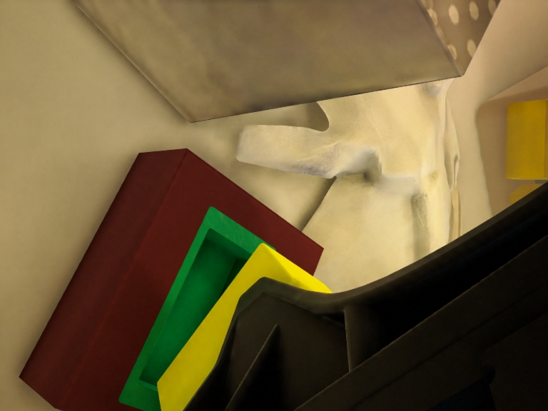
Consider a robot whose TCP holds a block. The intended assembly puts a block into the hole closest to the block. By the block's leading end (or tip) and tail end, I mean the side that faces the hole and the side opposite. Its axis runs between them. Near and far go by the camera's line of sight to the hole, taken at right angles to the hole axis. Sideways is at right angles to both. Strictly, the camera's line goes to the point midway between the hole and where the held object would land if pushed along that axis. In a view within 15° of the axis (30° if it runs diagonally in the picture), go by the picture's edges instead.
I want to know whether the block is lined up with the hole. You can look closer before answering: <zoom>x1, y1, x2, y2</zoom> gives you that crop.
<zoom>60, 101, 370, 411</zoom>
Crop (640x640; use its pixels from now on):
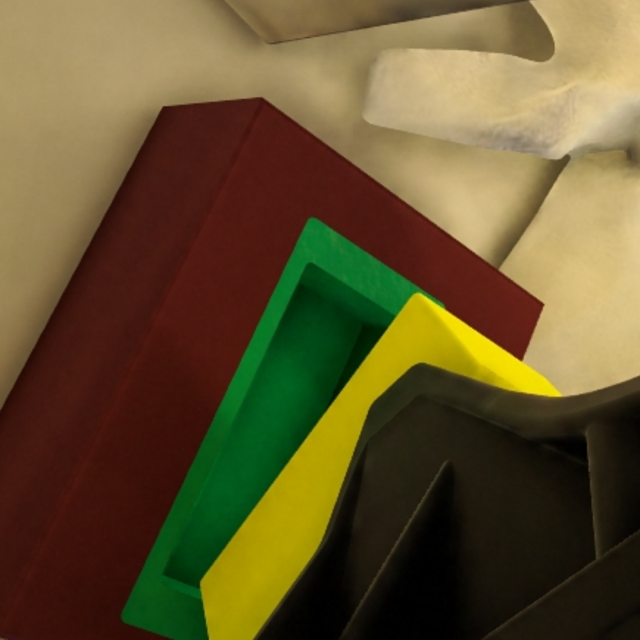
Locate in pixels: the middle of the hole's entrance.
[300, 446]
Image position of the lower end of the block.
[376, 477]
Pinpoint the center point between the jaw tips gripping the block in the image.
[481, 430]
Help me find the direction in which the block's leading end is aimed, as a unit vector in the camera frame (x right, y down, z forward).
[-0.29, -0.26, 0.92]
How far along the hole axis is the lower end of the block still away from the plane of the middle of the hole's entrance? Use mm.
24.4 mm
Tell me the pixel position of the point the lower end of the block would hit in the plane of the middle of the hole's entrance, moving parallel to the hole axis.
[293, 450]
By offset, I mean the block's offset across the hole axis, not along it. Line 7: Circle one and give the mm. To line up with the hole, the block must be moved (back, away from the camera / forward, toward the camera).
Back, away from the camera, 1.2 mm
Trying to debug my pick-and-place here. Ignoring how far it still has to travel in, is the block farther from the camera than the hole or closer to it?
Closer
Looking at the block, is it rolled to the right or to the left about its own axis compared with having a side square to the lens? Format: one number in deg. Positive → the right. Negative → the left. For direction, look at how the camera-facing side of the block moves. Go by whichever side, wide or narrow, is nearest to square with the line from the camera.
-29
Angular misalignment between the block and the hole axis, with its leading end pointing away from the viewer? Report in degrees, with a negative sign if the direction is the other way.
+17
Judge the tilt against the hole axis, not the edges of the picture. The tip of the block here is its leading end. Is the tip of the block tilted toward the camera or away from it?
away
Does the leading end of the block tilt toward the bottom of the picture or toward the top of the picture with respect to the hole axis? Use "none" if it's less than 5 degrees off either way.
up
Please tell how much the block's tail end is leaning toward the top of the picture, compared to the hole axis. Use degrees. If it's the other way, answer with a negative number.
-21
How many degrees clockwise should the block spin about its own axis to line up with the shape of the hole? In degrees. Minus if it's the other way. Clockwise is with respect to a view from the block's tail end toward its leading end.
-2
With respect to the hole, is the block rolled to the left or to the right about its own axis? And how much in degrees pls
right, 2 degrees
